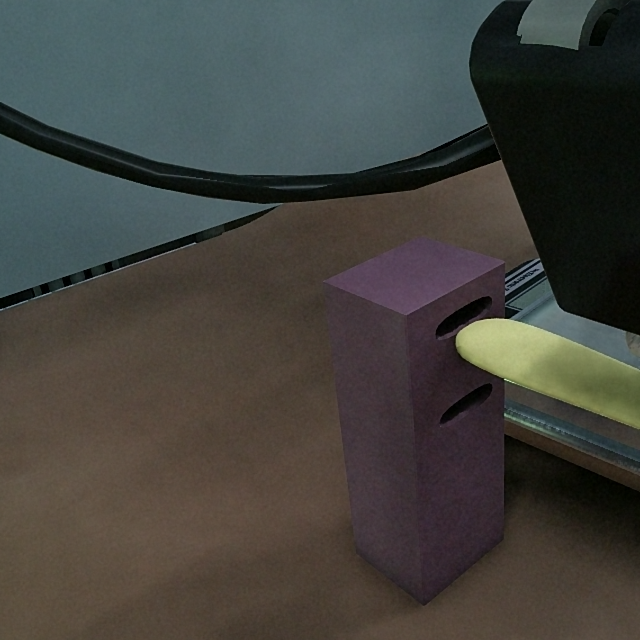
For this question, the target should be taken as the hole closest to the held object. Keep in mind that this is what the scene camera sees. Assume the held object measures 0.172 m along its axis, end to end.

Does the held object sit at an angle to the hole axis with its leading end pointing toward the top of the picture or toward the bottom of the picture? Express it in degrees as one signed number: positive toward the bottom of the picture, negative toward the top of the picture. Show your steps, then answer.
Leading end at (464,329)
50 mm back along its center line: (630,396)
If it were straight, that would be at (630,395)
The difference has a component of 1.4 px toward the bottom of the picture
At about 4.28 px/mm, that's 1.4 / 4.28 = 0.3 mm
Its tail end leans asin(0.3 / 50) = 0° that way
=> 0
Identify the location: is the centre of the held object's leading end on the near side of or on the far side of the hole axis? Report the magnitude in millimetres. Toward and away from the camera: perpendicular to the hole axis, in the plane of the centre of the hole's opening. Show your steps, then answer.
Leading end at (464,329), hole at (464,317)
Gap along the axis ≈ 0.1 mm
Pushed straight in, it lands at (464,329)
Its miss has a component of 4.3 px to the far side
Scale that way ≈ 2.08 px/mm
Offset = 4.3 / 2.08 = 2.1 mm
=> Far side, 2.1 mm
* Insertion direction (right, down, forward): [-0.64, -0.30, 0.71]
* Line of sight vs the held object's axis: 55°
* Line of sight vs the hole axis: 55°
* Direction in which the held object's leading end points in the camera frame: [-0.64, -0.30, 0.71]
